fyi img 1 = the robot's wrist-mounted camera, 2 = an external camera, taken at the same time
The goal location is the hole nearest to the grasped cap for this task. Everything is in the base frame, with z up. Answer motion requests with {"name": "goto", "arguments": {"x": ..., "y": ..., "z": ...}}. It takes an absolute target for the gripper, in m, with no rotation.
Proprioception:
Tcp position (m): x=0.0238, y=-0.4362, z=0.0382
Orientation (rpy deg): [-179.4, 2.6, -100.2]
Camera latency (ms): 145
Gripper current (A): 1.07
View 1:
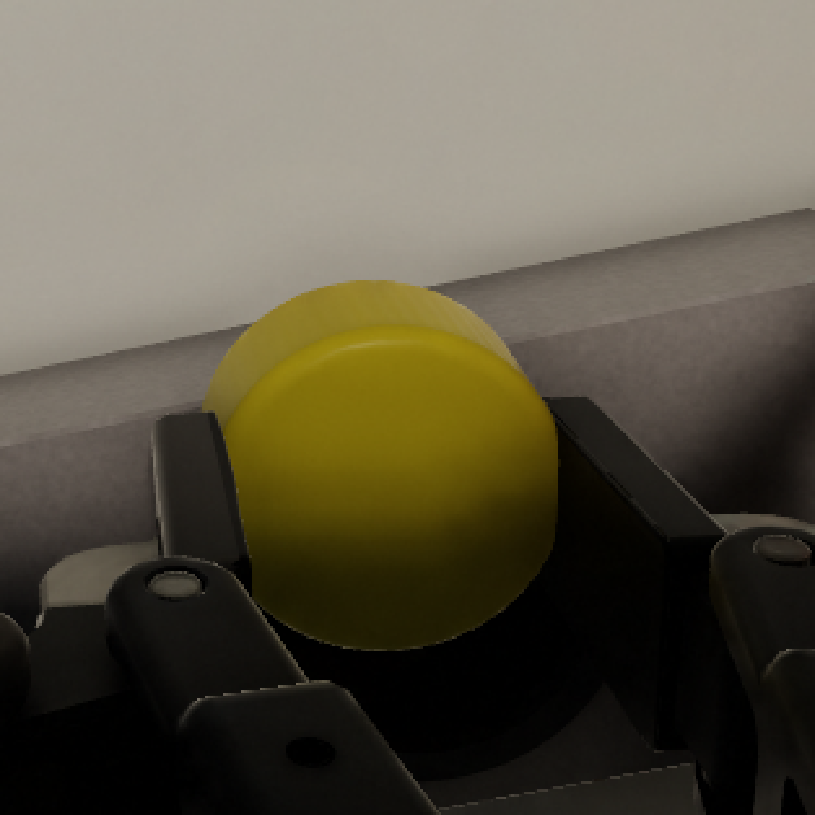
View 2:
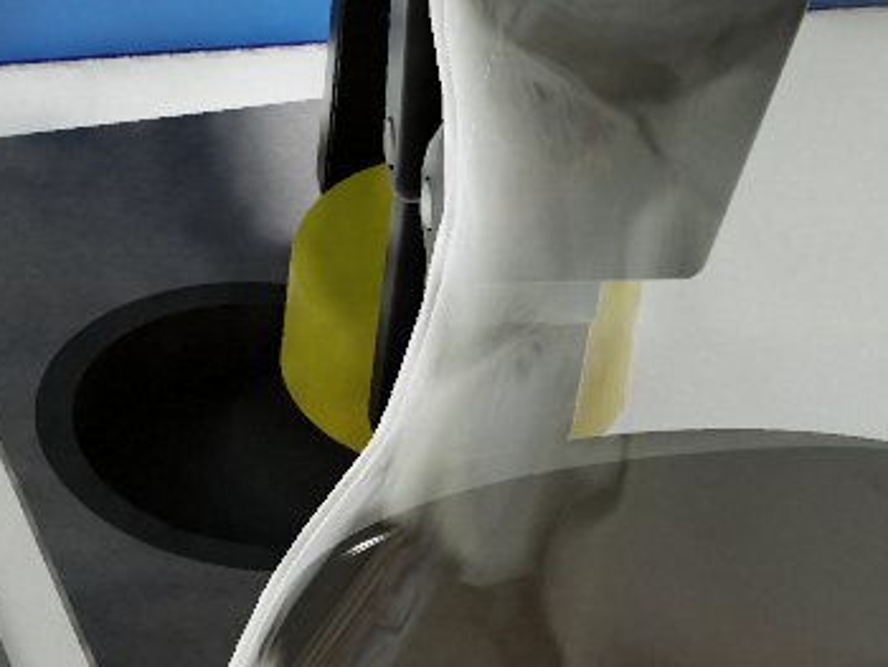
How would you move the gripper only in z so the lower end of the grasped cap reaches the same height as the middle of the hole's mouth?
{"name": "goto", "arguments": {"x": 0.0238, "y": -0.4362, "z": 0.0372}}
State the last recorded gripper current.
1.07 A
